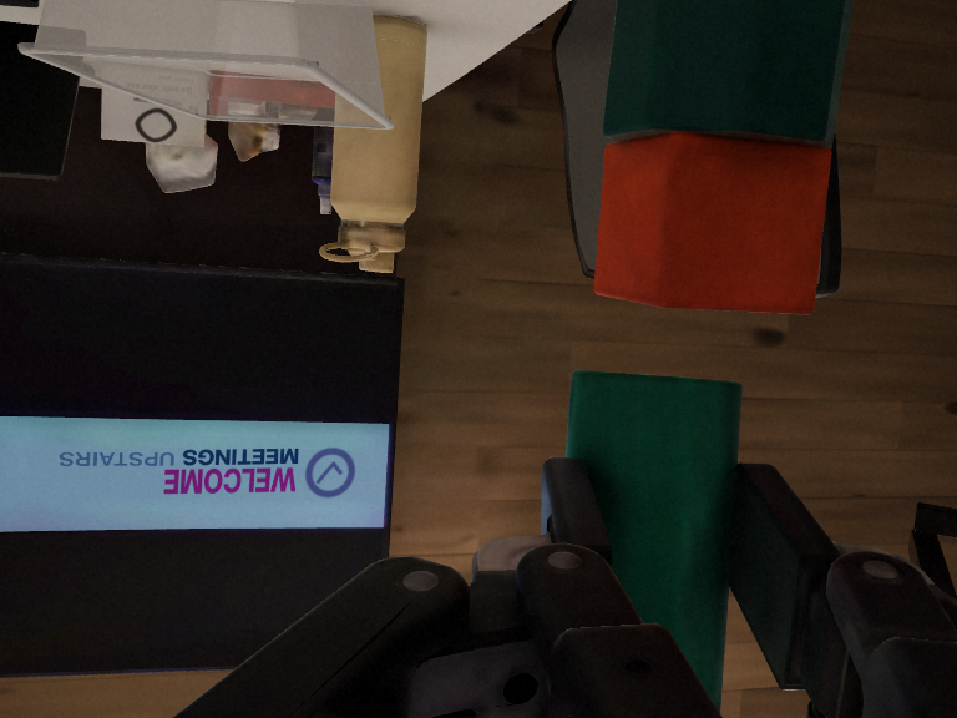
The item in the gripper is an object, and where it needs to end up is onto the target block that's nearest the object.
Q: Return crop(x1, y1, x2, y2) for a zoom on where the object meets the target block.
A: crop(407, 168, 957, 718)
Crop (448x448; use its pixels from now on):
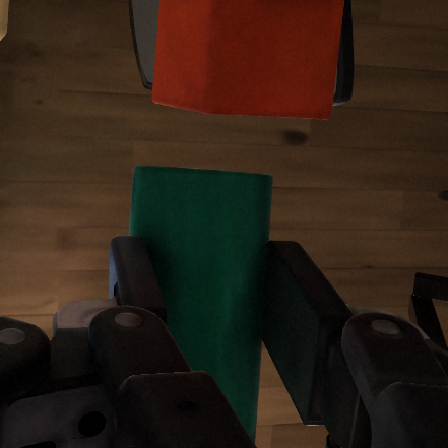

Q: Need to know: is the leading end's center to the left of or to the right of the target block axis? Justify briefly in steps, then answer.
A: Leading end at (202, 168), target block at (236, 111)
Gap along the axis ≈ 13.1 mm
Pushed straight on, it lands at (207, 110)
Its miss has a component of 28.4 px to the left
Scale that way ≈ 4.58 px/mm
Offset = 28.4 / 4.58 = 6.2 mm
Answer: left

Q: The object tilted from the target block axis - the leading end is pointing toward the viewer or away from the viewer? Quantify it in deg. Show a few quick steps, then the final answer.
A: Leading end at (202, 168)
30 mm back along its center line: (193, 302)
If it were straight, that would be at (190, 298)
The difference has a component of 4.7 px toward the viewer
At about 1.29 px/mm, that's 4.7 / 1.29 = 3.6 mm
Its back end leans asin(3.6 / 30) = 7° that way, so its leading end points away from the viewer
Answer: 7 deg away

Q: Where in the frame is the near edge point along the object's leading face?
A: (200, 168)

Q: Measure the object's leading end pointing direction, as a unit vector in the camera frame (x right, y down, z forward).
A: [0.07, -1.00, 0.00]

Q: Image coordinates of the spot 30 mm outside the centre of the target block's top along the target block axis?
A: (223, 242)

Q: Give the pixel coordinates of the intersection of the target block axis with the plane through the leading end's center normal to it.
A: (230, 169)

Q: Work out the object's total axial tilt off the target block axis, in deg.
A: 7
